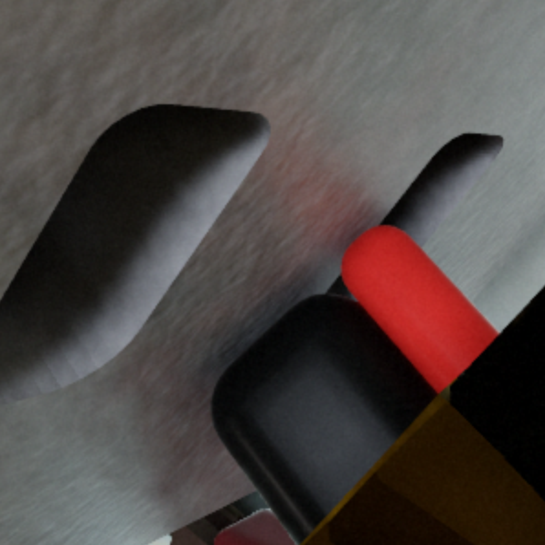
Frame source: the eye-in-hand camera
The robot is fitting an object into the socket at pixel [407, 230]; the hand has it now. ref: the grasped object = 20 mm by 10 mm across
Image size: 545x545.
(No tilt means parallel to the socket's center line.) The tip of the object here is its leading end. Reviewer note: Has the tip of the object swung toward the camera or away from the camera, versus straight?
The tip has swung 2° toward the camera.
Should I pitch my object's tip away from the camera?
Yes.
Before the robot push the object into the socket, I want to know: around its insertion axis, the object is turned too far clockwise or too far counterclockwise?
Too far clockwise
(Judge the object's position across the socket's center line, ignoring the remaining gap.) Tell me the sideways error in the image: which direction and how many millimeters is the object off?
Left, 10 mm
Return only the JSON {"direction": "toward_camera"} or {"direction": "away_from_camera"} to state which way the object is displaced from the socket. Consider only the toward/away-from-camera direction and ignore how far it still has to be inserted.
{"direction": "toward_camera"}
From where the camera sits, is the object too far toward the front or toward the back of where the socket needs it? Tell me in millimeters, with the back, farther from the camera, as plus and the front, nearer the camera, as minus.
-4 mm
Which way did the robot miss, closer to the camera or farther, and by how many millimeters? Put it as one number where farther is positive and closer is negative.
-4 mm
